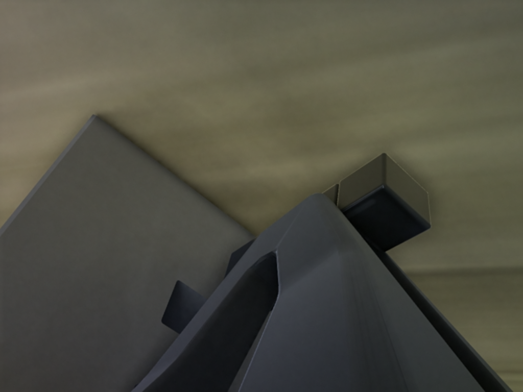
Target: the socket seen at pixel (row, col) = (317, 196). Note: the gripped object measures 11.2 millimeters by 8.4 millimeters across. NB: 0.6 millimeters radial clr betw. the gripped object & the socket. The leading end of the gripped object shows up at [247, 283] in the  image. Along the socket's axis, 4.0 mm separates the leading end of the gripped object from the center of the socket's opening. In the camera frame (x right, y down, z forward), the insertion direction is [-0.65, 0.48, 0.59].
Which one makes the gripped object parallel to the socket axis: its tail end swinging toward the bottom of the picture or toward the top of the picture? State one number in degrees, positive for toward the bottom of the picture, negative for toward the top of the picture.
0
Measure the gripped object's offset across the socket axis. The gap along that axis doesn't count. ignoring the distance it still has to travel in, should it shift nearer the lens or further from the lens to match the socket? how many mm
nearer the lens, 12.0 mm
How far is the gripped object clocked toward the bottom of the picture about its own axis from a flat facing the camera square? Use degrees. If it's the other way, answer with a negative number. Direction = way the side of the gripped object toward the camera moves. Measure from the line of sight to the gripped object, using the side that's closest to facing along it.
34
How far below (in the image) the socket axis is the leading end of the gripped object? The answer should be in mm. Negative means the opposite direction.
-0.6
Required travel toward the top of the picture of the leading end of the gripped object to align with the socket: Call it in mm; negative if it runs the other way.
-0.6
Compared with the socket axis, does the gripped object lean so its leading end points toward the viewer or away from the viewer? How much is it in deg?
0°
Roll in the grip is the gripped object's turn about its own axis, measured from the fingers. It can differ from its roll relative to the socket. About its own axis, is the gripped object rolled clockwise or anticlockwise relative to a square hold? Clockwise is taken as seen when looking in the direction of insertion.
Anticlockwise
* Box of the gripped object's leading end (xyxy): [220, 252, 271, 315]
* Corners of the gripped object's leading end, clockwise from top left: [230, 252], [271, 282], [264, 315], [220, 285]
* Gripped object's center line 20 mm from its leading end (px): [320, 240]
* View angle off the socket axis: 41°
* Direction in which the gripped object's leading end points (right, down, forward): [-0.65, 0.48, 0.59]
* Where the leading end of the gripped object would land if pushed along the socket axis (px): [234, 291]
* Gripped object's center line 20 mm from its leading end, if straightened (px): [320, 241]
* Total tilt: 0°
